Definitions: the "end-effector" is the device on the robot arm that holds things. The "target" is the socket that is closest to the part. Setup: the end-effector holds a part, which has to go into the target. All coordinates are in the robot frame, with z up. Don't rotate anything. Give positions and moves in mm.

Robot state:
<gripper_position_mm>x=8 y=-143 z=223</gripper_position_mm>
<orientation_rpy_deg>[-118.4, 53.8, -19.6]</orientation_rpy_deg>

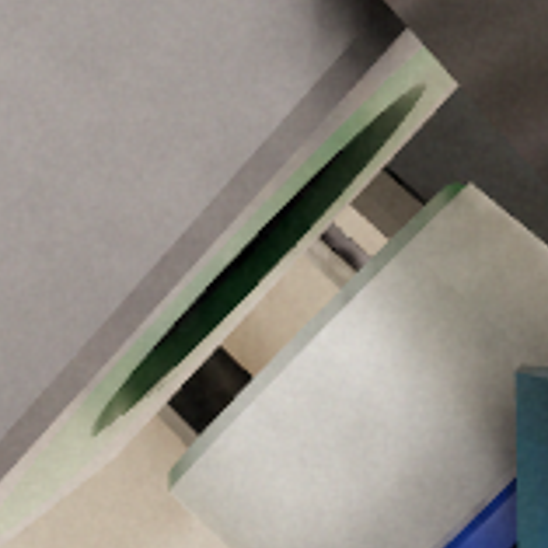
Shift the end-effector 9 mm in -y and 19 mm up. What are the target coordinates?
x=8 y=-152 z=242
